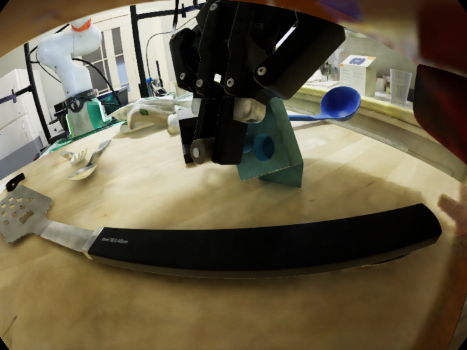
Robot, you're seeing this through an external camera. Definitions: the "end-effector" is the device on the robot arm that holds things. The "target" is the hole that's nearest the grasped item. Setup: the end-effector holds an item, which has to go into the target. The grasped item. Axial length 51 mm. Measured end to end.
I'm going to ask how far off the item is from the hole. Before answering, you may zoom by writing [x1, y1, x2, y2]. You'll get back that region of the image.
[190, 100, 300, 210]
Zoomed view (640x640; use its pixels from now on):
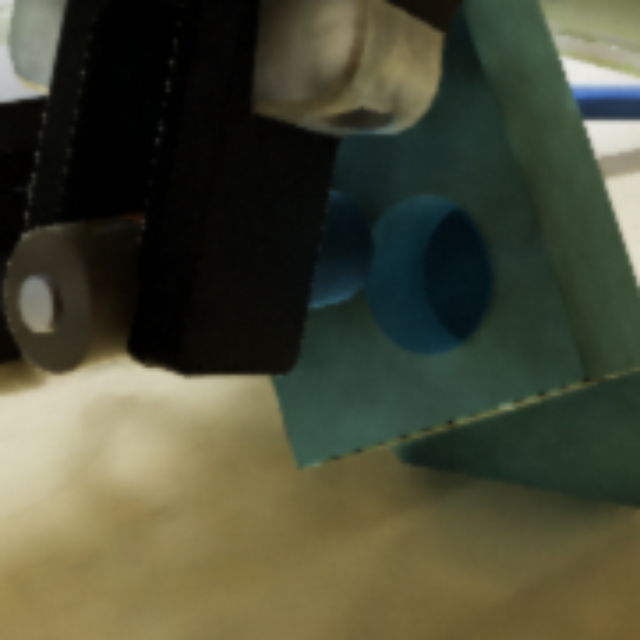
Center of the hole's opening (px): [425, 275]
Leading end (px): [335, 245]
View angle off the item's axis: 35°
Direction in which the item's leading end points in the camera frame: [0.63, -0.20, 0.75]

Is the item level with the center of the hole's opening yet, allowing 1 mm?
Yes
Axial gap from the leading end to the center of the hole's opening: 0.5 mm
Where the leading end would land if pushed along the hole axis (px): [337, 245]
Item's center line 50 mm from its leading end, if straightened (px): [36, 249]

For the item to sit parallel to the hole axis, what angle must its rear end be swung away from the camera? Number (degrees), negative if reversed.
-1

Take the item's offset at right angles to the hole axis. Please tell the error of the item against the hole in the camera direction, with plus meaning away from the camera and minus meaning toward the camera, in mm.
+12.8 mm

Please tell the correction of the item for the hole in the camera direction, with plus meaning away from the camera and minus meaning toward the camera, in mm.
-12.8 mm

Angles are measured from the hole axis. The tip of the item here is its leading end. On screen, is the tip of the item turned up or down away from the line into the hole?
up

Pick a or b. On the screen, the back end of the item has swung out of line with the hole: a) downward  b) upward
a
